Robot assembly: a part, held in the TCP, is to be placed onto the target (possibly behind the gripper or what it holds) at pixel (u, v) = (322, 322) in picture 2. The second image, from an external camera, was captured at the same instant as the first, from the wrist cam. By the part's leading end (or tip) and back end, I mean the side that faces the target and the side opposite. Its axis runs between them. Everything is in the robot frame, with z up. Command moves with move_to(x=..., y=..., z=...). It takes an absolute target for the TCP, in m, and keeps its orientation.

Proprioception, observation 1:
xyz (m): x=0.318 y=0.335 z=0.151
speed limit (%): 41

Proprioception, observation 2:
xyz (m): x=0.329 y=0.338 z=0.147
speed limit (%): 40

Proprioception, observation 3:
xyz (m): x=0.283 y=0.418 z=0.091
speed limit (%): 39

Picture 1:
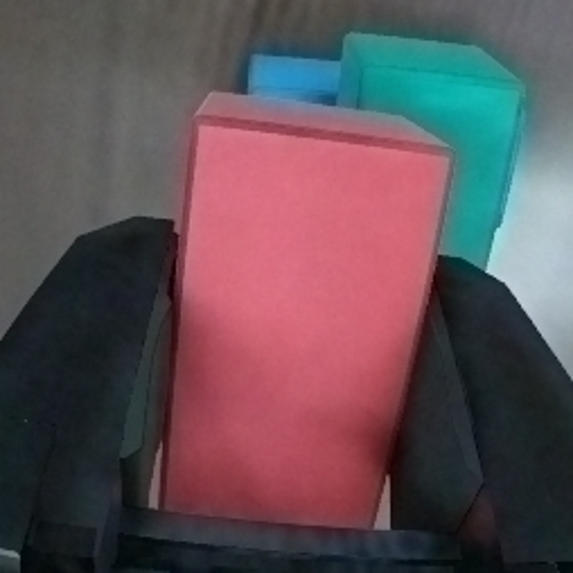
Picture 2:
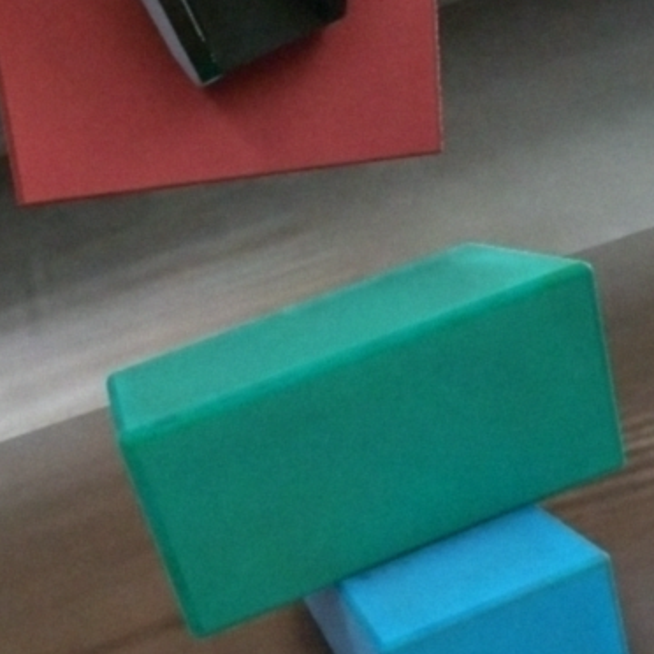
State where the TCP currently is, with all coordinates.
x=0.283 y=0.418 z=0.091
